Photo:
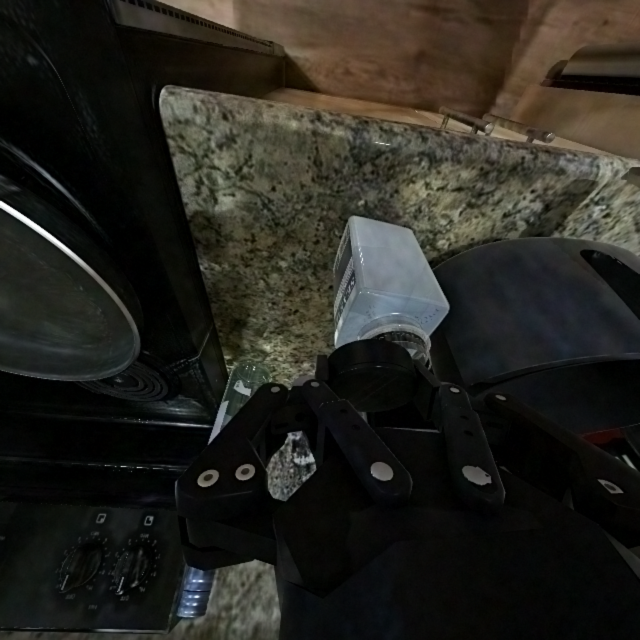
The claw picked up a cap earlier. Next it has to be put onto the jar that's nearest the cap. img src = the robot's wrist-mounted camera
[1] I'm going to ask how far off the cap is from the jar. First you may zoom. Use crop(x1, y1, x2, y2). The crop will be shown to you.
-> crop(240, 220, 500, 480)
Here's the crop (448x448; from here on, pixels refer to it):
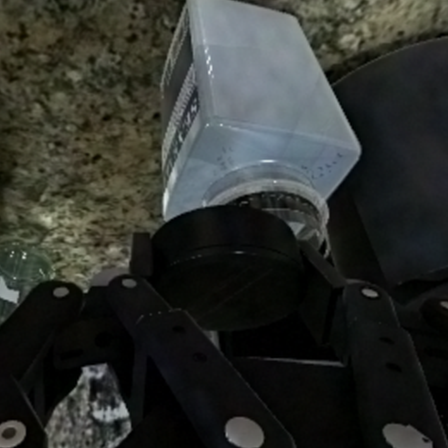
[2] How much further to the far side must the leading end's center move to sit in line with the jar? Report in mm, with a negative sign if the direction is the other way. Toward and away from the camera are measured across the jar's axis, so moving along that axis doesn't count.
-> 20
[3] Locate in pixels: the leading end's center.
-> [220, 250]
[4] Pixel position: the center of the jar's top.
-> [268, 255]
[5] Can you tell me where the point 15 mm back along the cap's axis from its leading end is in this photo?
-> [224, 286]
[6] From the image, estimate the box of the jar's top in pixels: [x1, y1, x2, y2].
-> [209, 218, 330, 285]
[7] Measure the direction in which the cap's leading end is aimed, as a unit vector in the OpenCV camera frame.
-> [0.03, -0.71, 0.70]
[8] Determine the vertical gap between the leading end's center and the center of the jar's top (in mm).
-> 9 mm
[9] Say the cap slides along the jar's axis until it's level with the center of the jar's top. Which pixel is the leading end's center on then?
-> [218, 232]
